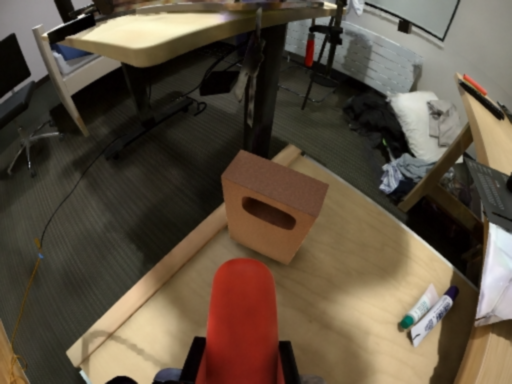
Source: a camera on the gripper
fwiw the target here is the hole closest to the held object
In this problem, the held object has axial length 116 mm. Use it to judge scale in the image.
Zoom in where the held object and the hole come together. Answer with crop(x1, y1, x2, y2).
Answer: crop(70, 94, 360, 384)
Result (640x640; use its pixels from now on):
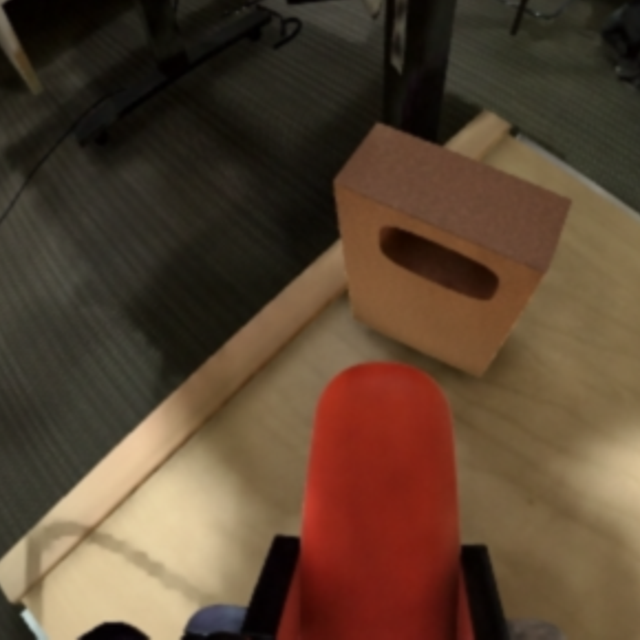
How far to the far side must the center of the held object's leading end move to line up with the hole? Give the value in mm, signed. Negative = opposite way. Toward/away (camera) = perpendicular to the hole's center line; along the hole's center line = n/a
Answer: -4.6
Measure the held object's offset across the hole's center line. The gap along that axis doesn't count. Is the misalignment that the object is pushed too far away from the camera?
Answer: Yes
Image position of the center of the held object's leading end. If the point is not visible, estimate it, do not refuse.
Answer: (385, 363)
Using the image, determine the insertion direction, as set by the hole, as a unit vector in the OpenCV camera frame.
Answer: [0.44, -0.73, 0.52]
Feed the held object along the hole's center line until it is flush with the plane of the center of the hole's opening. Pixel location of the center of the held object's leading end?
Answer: (434, 272)
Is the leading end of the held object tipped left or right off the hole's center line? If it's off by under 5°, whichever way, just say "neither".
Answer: left
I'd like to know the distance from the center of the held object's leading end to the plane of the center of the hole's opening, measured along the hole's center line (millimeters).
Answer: 29.8 mm
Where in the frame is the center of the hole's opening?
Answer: (436, 264)
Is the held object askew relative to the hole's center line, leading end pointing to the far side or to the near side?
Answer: near side
